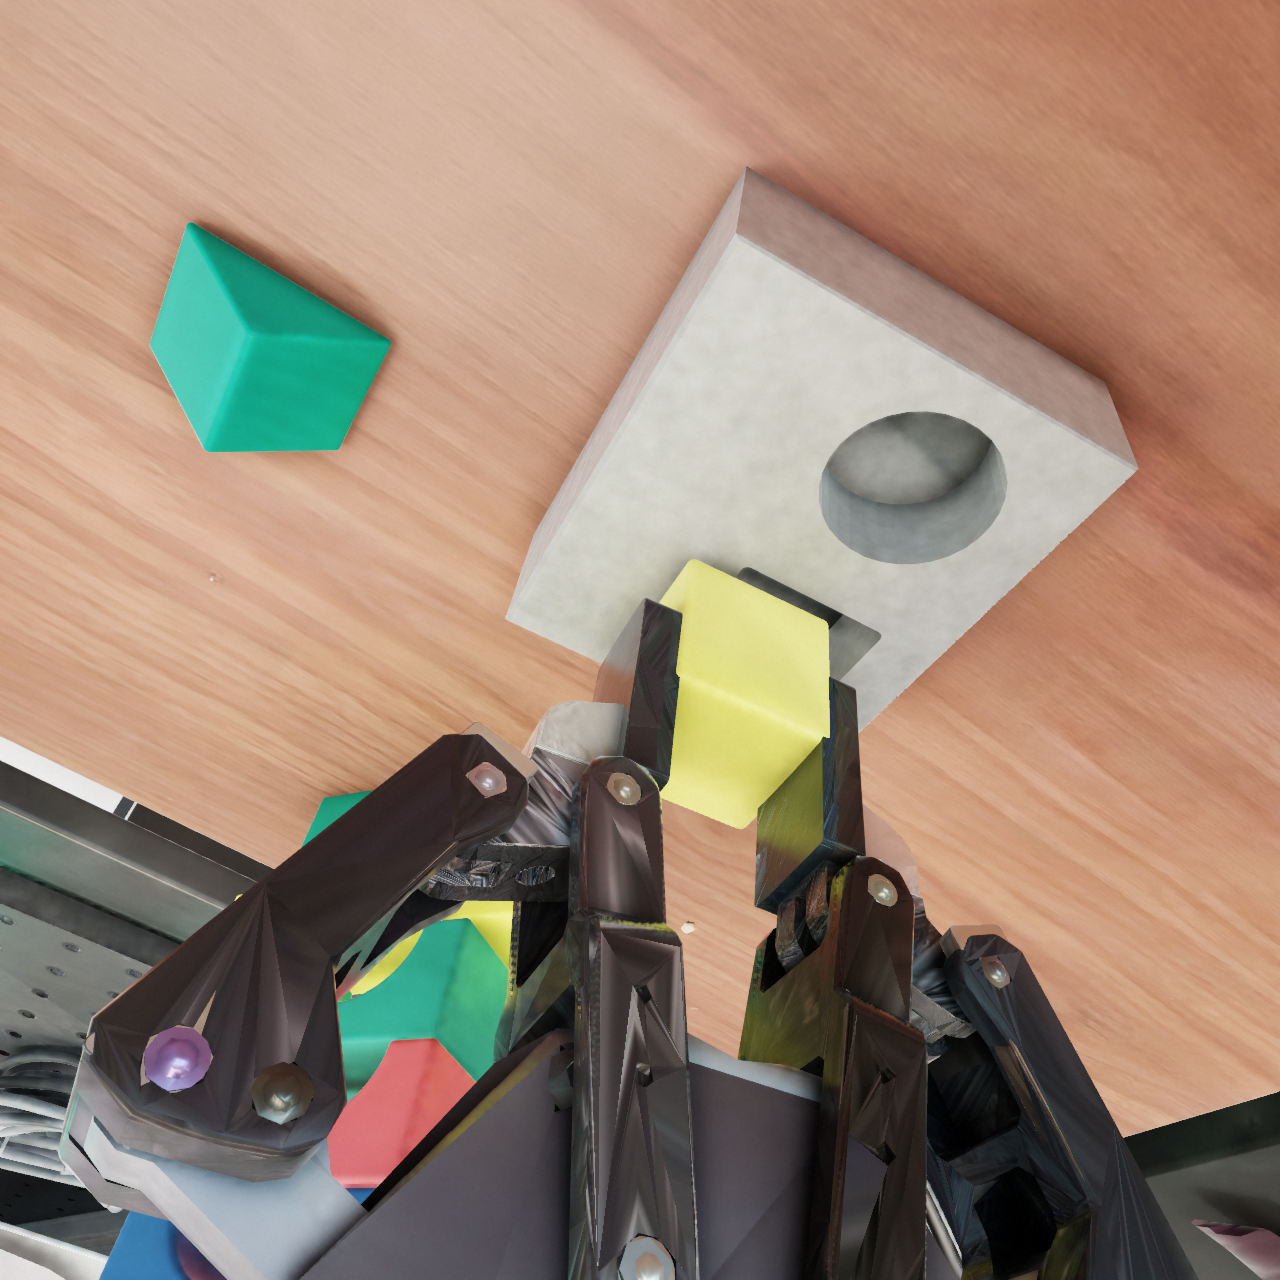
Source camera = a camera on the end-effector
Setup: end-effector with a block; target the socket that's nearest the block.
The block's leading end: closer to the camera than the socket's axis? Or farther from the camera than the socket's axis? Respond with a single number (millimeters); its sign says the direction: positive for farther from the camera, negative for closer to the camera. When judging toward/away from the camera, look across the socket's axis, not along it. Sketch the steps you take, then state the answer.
Leading end at (721,638), socket at (770,651)
Gap along the axis ≈ 1.9 mm
Pushed straight in, it lands at (722,631)
Its miss has a component of 15.8 px closer to the camera
Scale that way ≈ 3.93 px/mm
Offset = 15.8 / 3.93 = 4.0 mm
Answer: -4.0

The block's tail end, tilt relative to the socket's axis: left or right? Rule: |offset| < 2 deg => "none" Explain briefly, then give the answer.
Leading end at (721,638)
20 mm back along its center line: (714,716)
If it were straight, that would be at (713,716)
The difference has a component of 1.5 px right
At about 5.82 px/mm, that's 1.5 / 5.82 = 0.3 mm
Its tail end leans asin(0.3 / 20) = 1° that way, so its leading end points left
Answer: none

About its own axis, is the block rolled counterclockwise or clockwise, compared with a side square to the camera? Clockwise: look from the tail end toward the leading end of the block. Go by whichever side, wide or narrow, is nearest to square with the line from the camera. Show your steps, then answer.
Across its leading end, its midline runs from (653,607) to (787,668)
Square to the camera, that would run from (644,631) to (799,645)
So it's rolled about 26° clockwise
Answer: Clockwise

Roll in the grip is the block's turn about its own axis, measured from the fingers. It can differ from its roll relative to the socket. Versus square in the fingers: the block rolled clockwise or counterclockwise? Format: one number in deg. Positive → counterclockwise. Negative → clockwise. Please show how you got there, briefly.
Across its leading end, its midline runs from (653,607) to (787,668)
Square in the fingers, that would run from (652,608) to (788,668)
So it's rolled about 1° clockwise
Answer: -1
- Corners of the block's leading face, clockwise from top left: (691,553), (830,620), (748,713), (619,655)
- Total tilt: 1 deg
